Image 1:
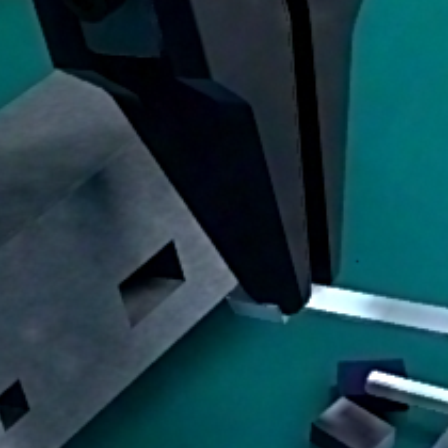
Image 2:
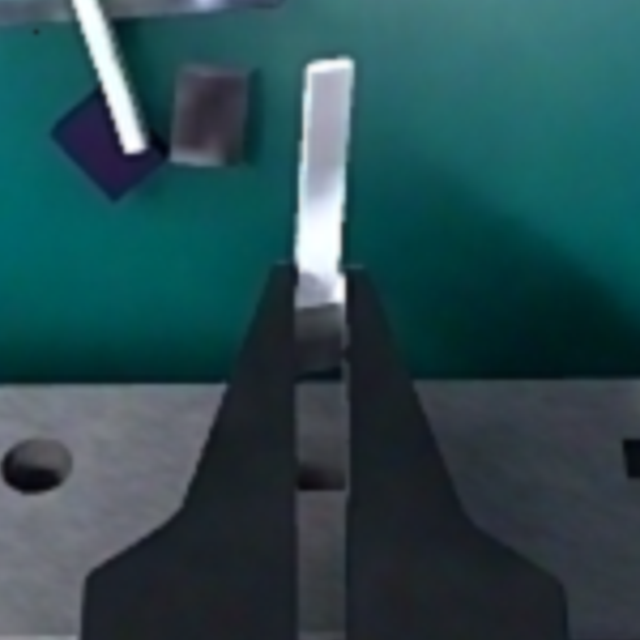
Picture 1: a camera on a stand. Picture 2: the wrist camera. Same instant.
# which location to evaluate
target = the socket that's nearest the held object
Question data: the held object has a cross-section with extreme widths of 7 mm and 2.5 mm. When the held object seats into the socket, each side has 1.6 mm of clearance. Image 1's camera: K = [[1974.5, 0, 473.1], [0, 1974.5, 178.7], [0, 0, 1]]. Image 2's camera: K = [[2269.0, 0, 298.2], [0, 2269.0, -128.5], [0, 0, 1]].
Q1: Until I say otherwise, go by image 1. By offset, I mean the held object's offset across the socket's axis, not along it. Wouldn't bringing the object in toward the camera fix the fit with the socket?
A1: Yes

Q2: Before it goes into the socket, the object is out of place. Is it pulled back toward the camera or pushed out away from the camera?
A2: Pushed out

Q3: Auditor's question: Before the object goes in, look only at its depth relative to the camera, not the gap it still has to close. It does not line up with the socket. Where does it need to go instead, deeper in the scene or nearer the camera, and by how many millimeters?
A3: Nearer the camera, 1.4 mm

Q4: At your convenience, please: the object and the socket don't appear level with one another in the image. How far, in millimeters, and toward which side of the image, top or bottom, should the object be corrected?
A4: Toward the bottom, 1.5 mm

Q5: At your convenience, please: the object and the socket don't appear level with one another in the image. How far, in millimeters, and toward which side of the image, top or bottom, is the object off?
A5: Toward the top, 1.5 mm

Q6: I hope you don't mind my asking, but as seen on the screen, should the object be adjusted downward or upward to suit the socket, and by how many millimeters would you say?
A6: Downward, 1.5 mm

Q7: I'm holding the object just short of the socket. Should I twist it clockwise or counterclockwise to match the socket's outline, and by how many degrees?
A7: Clockwise, 16 degrees.

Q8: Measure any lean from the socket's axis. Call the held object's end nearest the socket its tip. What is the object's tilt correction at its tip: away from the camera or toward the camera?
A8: The tip needs 3° toward the camera.

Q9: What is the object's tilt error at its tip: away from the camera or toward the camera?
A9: The tip is off by 3° away from the camera.

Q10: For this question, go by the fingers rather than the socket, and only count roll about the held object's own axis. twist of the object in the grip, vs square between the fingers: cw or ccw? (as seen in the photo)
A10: ccw

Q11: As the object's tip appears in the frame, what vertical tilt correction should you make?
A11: Tip tilted down

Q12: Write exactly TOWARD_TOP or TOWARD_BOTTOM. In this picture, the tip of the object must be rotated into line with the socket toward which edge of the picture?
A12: TOWARD_BOTTOM

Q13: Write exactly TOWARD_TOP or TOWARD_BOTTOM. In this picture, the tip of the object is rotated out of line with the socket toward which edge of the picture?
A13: TOWARD_TOP
